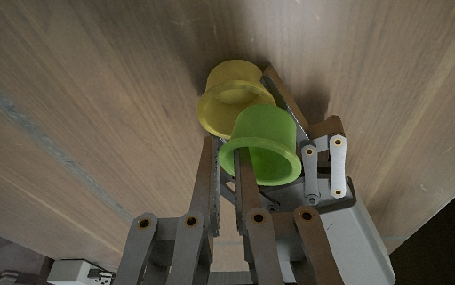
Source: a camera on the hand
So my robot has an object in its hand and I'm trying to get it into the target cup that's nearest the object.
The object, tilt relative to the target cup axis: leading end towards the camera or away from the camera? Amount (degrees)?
Towards, 2.7°
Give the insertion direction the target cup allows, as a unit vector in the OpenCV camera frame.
[0.01, -0.79, 0.62]
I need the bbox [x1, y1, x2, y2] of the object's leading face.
[239, 103, 293, 138]
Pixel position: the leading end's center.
(266, 122)
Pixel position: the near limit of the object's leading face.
(266, 103)
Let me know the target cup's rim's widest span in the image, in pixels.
66 px
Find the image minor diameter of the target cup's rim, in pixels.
46 px
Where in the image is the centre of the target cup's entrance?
(236, 115)
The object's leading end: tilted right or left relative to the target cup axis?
Right
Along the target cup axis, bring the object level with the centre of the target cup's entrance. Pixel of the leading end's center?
(265, 115)
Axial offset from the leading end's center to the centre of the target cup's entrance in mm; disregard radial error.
6.9 mm
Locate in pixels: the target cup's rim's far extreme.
(239, 136)
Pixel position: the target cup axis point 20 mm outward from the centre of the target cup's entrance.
(236, 137)
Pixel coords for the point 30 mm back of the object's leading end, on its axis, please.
(259, 160)
